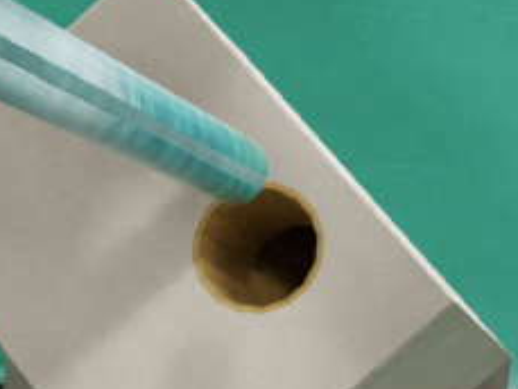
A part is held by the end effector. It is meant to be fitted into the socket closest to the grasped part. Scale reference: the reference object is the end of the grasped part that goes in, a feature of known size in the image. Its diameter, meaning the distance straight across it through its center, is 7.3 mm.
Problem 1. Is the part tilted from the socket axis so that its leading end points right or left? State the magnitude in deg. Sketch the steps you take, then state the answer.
Leading end at [234, 170]
50 mm back along its center line: [54, 76]
If it were straight, that would be at [68, 32]
The difference has a component of 15.3 px left
At about 11.54 px/mm, that's 15.3 / 11.54 = 1.3 mm
Its tail end leans asin(1.3 / 50) = 1° that way, so its leading end points right
Answer: right, 1°
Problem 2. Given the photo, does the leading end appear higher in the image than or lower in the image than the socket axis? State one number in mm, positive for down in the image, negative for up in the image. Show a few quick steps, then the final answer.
Leading end at [234, 170], socket at [257, 247]
Gap along the axis ≈ 3.8 mm
Pushed straight in, it lands at [243, 178]
Its miss has a component of 69.8 px up in the image
Scale that way ≈ 9.19 px/mm
Offset = 69.8 / 9.19 = 7.6 mm
Answer: -7.6
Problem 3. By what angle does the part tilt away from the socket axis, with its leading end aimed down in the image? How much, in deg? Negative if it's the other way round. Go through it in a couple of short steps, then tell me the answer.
Leading end at [234, 170]
50 mm back along its center line: [54, 76]
If it were straight, that would be at [68, 32]
The difference has a component of 41.9 px down in the image
At about 11.74 px/mm, that's 41.9 / 11.74 = 3.6 mm
Its tail end leans asin(3.6 / 50) = 4° that way, so its leading end points up in the image
Answer: -4
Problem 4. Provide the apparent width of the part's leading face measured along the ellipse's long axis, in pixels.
71 px
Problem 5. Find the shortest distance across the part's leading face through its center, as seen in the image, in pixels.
65 px
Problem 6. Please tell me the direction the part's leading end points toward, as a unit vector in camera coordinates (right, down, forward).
[0.35, 0.15, 0.93]
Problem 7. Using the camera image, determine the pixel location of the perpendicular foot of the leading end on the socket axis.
[248, 240]
